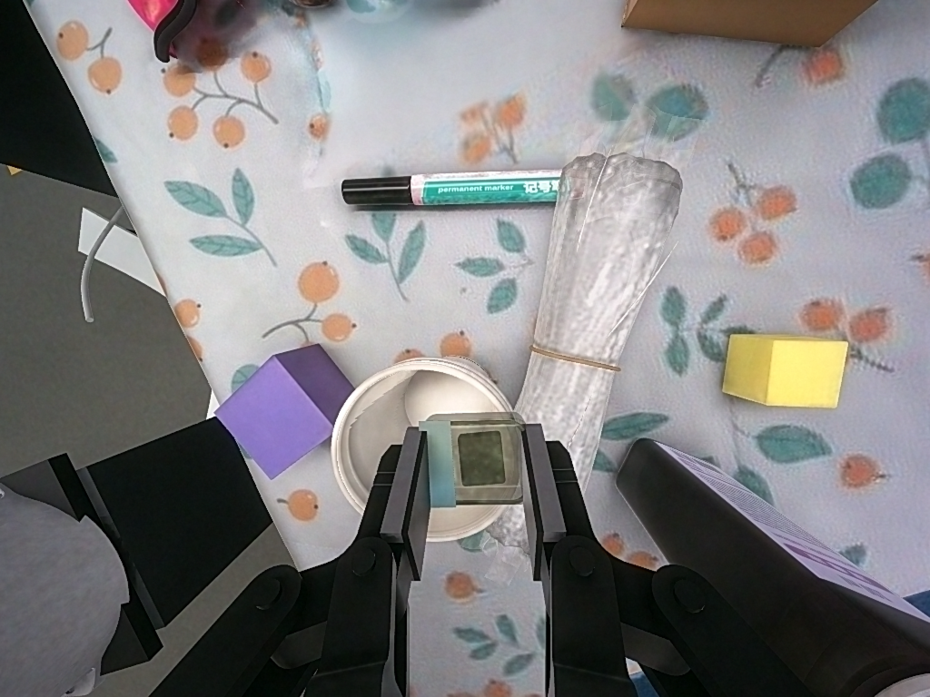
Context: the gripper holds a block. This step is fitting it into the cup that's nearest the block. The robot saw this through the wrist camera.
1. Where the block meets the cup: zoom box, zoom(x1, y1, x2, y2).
zoom(180, 100, 710, 630)
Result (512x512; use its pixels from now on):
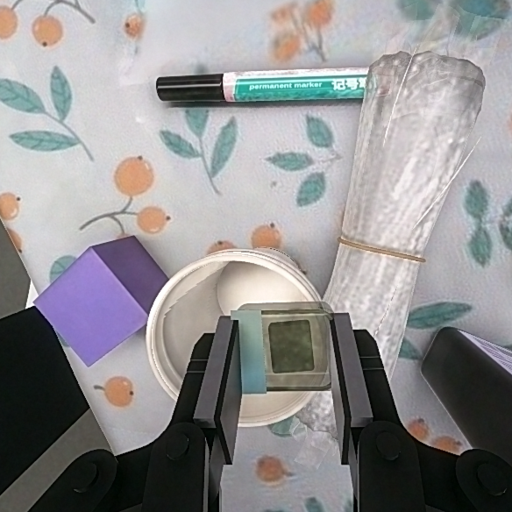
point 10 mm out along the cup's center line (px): [231, 356]
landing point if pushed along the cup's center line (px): [287, 325]
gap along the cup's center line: 13 mm

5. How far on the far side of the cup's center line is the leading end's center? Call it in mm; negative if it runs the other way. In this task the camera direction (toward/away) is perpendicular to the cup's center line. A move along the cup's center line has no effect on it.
-15

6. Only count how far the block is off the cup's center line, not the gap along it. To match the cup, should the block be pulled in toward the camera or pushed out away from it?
Pushed out
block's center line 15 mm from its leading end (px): [284, 352]
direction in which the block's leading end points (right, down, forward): [0.07, -0.03, 1.00]
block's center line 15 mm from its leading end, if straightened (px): [284, 356]
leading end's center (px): [286, 337]

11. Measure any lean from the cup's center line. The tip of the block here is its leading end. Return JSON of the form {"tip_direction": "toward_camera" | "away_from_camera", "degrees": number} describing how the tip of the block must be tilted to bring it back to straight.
{"tip_direction": "toward_camera", "degrees": 5}
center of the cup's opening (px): [236, 345]
